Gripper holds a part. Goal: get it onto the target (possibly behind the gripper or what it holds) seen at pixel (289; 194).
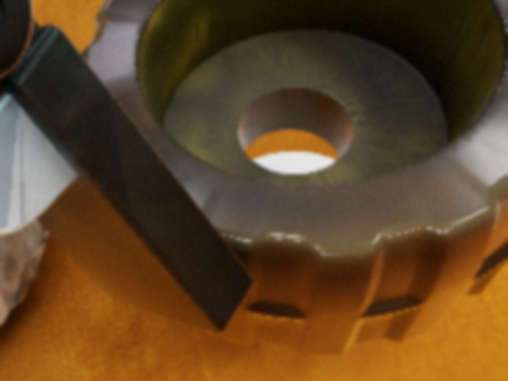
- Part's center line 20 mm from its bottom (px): [297, 98]
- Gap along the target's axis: 18 mm
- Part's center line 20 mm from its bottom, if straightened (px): [286, 93]
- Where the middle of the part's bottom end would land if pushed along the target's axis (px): [290, 224]
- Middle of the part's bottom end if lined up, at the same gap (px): [287, 138]

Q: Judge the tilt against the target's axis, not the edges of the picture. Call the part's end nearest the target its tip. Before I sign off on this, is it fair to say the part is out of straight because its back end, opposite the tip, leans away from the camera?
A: No

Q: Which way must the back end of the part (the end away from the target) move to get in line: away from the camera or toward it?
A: Away from the camera

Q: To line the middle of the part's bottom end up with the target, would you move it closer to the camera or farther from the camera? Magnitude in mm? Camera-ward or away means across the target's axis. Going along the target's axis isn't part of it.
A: 7 mm farther

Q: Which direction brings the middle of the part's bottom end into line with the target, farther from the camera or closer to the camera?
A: Farther
